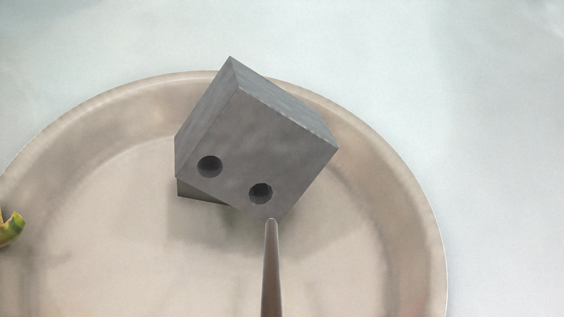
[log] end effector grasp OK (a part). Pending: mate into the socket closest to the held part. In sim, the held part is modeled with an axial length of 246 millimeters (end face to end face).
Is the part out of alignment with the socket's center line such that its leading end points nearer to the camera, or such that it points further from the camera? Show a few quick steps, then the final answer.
If it were straight, the part would be seen about 35° from end-on
It's seen about 23° from end-on
Its rear end leans 35 - 23 = 12° nearer to the camera, so its leading end points further from the camera
So: further

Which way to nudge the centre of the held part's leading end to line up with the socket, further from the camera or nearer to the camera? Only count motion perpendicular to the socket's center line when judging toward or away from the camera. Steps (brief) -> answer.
Leading end at (271, 222), socket at (260, 193)
Gap along the axis ≈ 22.3 mm
Pushed straight in, it lands at (262, 190)
Its miss has a component of 3.2 px nearer to the camera
Scale that way ≈ 2.21 px/mm
Offset = 3.2 / 2.21 = 1.4 mm
So: further

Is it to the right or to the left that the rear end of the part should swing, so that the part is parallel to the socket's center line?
right
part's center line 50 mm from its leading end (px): (271, 294)
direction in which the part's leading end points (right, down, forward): [-0.02, -0.28, 0.96]
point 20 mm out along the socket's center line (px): (268, 222)
